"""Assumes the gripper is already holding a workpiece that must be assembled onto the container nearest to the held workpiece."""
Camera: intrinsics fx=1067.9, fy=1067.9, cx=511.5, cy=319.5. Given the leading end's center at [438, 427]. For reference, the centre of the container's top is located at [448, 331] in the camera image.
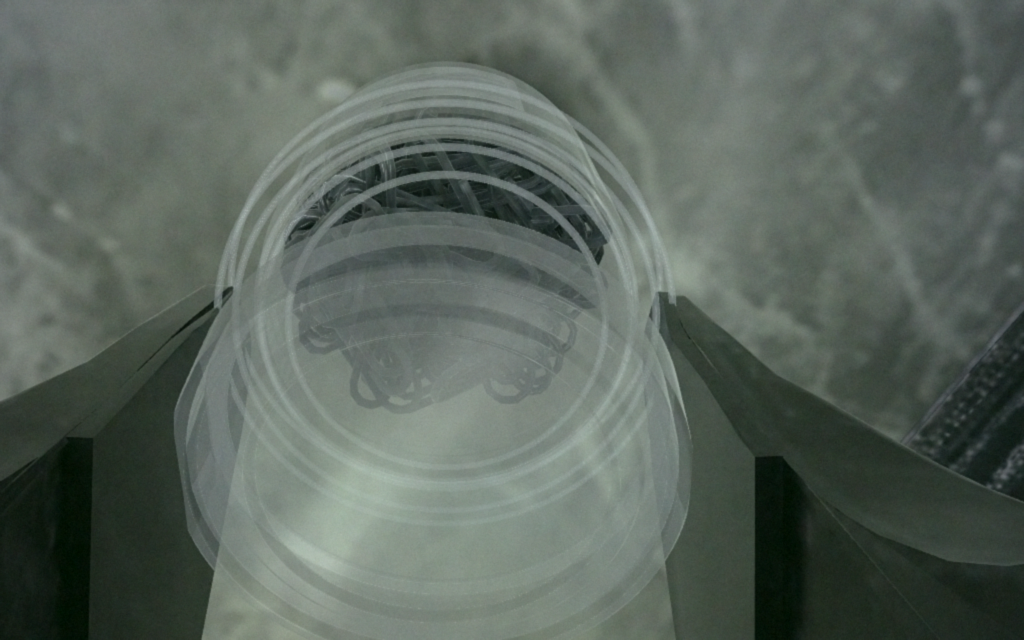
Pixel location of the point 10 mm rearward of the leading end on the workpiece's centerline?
[433, 480]
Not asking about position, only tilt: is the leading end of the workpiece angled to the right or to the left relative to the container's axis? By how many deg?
3 degrees right
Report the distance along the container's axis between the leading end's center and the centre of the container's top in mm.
11.0 mm
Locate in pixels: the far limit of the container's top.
[447, 496]
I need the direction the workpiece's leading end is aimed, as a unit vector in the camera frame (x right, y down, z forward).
[0.00, -0.53, 0.85]
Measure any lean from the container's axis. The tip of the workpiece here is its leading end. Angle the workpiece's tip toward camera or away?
away
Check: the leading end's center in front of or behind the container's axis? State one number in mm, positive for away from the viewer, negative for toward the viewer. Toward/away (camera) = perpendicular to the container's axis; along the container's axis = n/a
8.0
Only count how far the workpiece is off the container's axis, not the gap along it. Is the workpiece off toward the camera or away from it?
away
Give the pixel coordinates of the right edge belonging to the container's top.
[636, 331]
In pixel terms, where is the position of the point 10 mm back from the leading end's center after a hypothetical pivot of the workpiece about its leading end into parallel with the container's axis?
[437, 468]
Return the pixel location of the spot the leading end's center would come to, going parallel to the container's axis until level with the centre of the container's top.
[438, 387]
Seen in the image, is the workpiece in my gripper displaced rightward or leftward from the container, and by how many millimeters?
Leftward, 1.2 mm
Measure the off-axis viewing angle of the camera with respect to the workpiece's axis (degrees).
38
